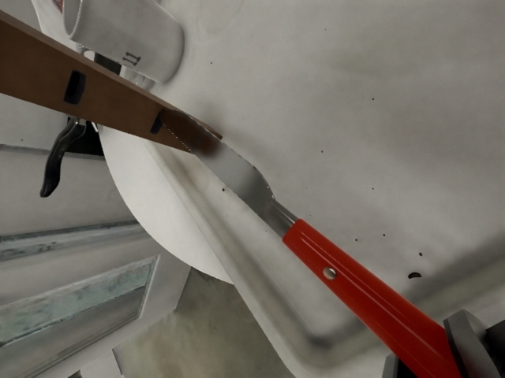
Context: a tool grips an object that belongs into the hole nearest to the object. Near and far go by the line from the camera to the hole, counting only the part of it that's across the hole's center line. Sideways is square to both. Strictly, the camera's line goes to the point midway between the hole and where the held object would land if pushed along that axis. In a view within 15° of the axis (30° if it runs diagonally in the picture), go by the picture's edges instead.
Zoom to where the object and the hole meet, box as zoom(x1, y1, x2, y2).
zoom(130, 60, 230, 160)
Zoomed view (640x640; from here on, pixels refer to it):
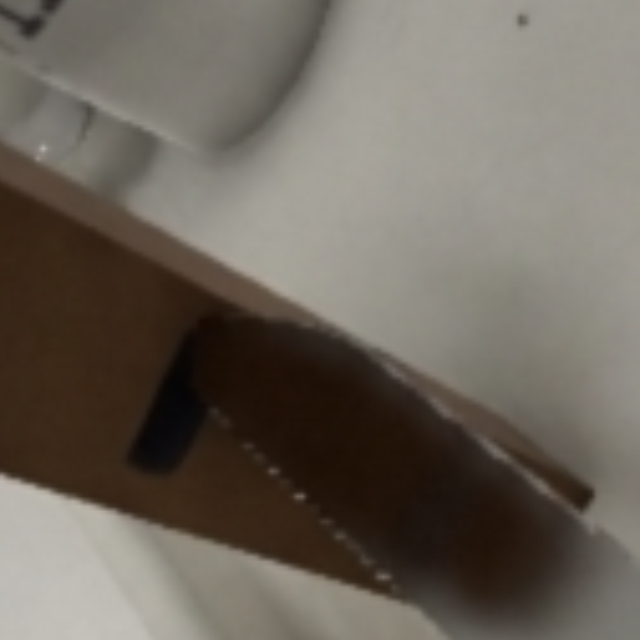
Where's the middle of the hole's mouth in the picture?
(181, 406)
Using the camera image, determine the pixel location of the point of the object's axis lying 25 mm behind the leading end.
(310, 422)
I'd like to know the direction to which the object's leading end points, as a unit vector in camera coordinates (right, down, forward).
[-0.69, -0.59, 0.42]
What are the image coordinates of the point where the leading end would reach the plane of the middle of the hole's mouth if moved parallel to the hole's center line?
(196, 324)
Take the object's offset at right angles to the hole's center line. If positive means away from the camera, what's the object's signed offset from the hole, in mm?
-5.8 mm
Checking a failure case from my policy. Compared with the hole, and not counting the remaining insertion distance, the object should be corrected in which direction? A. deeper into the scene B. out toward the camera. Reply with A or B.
A
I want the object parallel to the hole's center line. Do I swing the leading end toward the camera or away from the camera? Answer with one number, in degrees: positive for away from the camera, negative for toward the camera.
1
